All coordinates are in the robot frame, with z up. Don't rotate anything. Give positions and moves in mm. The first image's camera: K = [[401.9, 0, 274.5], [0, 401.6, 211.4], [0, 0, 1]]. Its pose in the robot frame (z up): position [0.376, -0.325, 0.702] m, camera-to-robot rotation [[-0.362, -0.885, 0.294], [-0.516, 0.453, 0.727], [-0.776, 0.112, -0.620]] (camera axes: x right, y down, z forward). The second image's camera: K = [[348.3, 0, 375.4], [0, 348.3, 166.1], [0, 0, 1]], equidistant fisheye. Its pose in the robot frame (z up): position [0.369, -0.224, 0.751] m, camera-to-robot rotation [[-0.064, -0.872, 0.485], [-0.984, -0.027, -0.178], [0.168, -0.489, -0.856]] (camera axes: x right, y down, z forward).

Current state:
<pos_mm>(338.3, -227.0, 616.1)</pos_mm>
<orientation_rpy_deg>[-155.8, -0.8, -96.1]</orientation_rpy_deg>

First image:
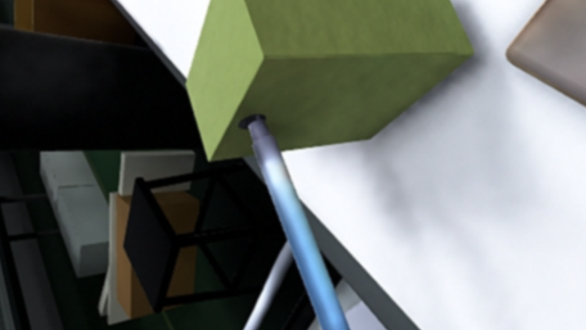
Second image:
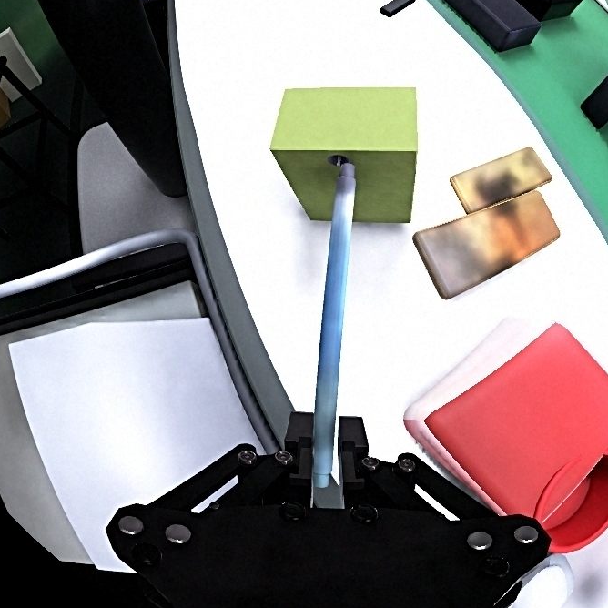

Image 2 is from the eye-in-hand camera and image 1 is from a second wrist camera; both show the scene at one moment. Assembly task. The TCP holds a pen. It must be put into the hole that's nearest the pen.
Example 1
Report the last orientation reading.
[-155.8, -0.8, -96.1]
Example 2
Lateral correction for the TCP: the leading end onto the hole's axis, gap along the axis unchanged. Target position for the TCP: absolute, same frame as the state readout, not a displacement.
(338.8, -222.9, 614.2)
